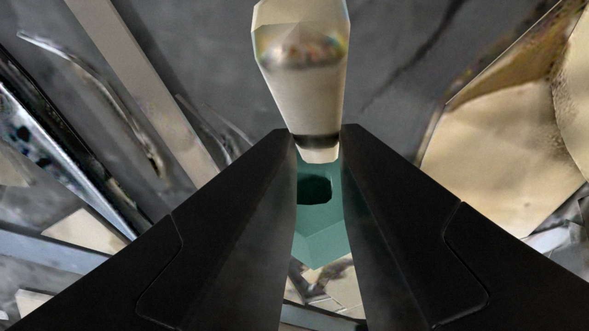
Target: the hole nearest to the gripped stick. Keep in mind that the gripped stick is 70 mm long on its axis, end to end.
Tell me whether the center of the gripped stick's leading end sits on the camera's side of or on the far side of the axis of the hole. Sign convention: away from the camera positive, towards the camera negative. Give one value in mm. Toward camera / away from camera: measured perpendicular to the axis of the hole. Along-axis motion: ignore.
+9.0
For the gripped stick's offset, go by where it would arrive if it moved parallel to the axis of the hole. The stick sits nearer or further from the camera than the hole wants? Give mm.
Further, 9.0 mm.
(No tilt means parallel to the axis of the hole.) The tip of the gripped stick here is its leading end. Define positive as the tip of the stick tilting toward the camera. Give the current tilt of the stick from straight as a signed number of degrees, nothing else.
-19
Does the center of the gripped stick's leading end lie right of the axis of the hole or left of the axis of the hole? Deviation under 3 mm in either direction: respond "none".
Right
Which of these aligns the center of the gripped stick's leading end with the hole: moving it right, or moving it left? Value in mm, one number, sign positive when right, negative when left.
-4.0
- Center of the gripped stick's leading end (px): (319, 149)
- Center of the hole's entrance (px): (310, 186)
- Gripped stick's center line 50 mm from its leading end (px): (310, 89)
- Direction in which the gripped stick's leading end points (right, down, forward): [0.10, 0.14, 0.98]
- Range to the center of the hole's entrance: 11.0 cm
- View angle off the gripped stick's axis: 11°
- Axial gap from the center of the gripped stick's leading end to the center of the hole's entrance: 5.8 mm
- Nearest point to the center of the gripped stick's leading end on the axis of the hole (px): (308, 178)
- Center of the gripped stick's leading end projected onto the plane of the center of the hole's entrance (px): (320, 158)
